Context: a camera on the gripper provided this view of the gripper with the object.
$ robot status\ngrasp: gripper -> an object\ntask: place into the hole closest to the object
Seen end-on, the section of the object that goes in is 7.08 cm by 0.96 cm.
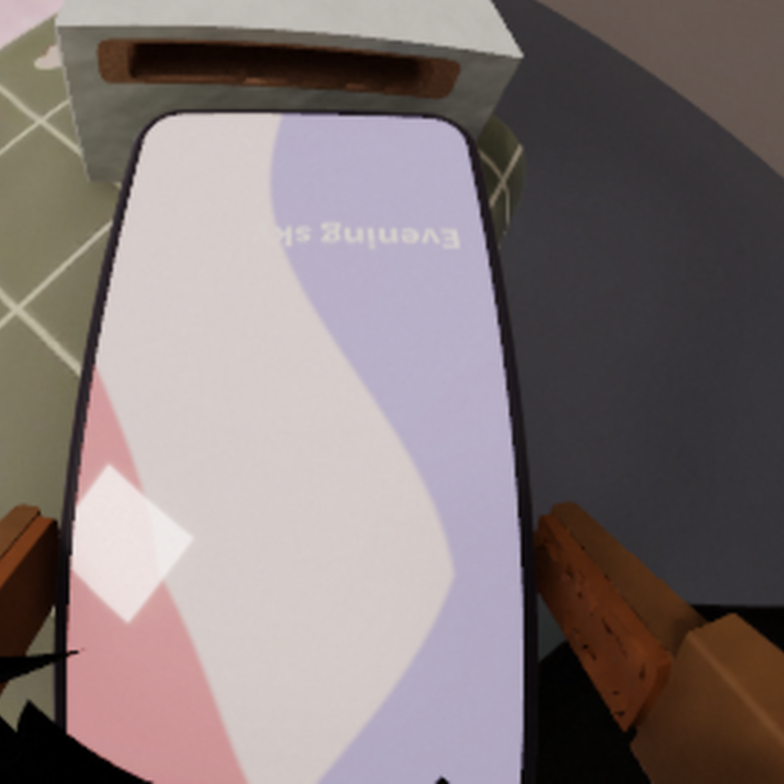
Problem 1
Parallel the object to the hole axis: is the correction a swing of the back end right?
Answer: yes
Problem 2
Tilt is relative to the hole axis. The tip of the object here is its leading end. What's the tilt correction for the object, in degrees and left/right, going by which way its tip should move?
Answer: 6° left
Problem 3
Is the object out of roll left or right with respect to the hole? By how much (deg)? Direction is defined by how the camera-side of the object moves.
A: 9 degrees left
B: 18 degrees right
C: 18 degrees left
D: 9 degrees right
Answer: A
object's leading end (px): [305, 119]
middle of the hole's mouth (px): [284, 66]
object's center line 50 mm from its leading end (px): [299, 346]
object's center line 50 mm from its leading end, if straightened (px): [333, 342]
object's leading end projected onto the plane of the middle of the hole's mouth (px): [299, 71]
